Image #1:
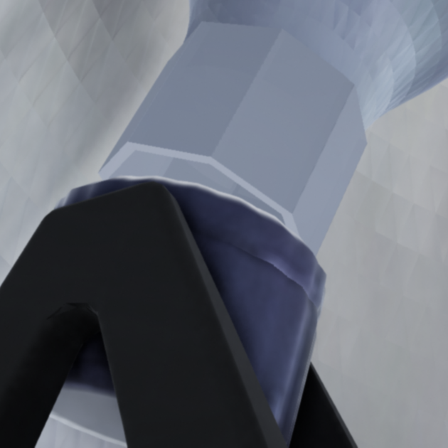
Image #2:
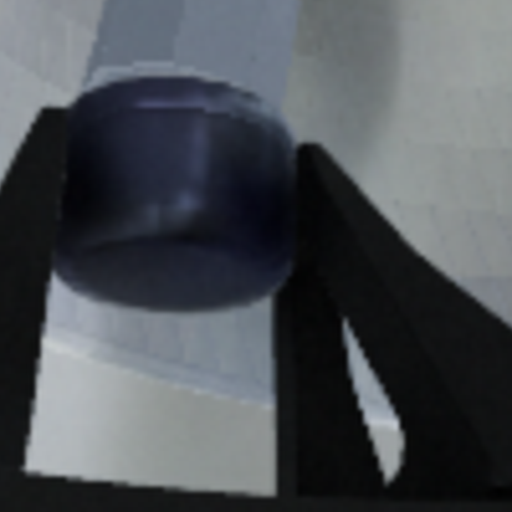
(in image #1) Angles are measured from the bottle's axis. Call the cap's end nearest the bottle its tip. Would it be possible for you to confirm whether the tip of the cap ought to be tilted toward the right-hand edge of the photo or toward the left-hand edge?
It ought to be tilted toward the right-hand edge.

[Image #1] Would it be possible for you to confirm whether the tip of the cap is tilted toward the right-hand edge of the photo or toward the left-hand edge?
It is tilted toward the left-hand edge.
